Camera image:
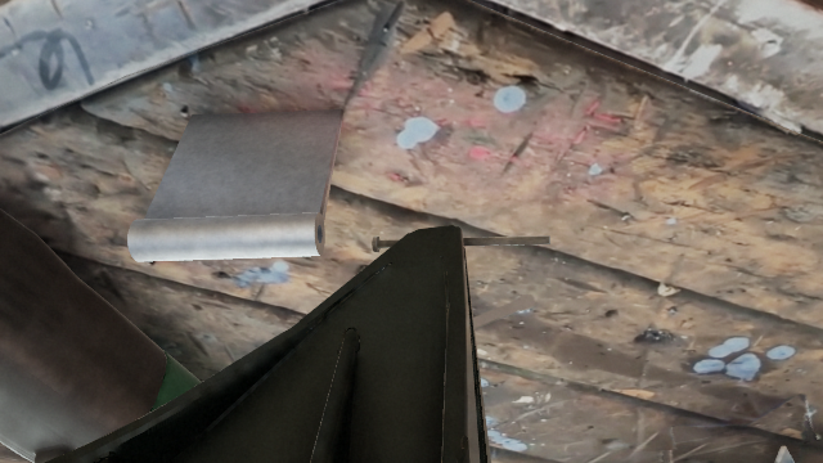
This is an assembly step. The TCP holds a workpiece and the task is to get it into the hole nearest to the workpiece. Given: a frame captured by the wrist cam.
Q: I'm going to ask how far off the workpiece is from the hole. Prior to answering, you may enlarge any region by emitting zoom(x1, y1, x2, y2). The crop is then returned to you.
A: zoom(300, 80, 550, 330)
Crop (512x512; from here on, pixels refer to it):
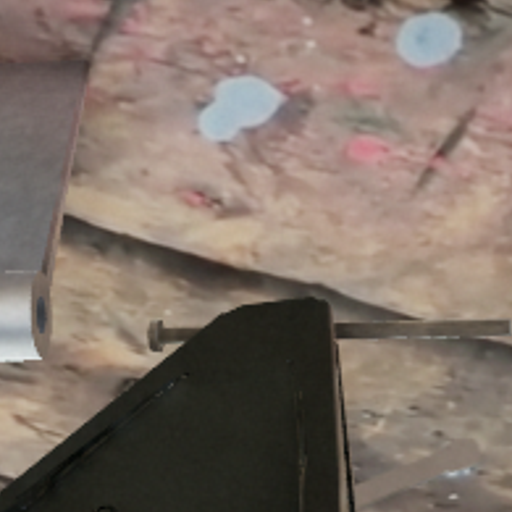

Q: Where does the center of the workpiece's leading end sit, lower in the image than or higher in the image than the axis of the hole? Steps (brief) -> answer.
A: Leading end at (152, 336), hole at (41, 314)
Gap along the axis ≈ 14.1 mm
Pushed straight in, it lands at (36, 340)
Its miss has a component of 25.2 px toward the bottom of the picture
Scale that way ≈ 8.29 px/mm
Offset = 25.2 / 8.29 = 3.0 mm
So: Lower

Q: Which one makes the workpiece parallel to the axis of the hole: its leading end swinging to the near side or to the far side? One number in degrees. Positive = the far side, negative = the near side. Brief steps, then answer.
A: If it were straight, the workpiece would be seen about 80° from end-on
It's seen about 74° from end-on
Its back end leans 80 - 74 = 6° to the near side, so its leading end points to the far side
So: -6

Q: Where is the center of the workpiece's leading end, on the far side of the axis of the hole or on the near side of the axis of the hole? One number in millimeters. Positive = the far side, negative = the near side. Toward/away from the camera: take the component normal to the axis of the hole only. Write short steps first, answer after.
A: Leading end at (152, 336), hole at (41, 314)
Gap along the axis ≈ 14.1 mm
Pushed straight in, it lands at (36, 340)
Its miss has a component of 6.1 px to the near side
Scale that way ≈ 2.07 px/mm
Offset = 6.1 / 2.07 = 2.9 mm
So: -2.9

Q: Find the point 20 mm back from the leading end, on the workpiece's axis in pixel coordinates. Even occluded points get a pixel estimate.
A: (319, 331)

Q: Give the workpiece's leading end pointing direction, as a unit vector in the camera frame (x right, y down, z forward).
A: [-0.97, 0.03, 0.23]

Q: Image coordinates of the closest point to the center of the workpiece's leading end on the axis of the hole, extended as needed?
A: (155, 310)
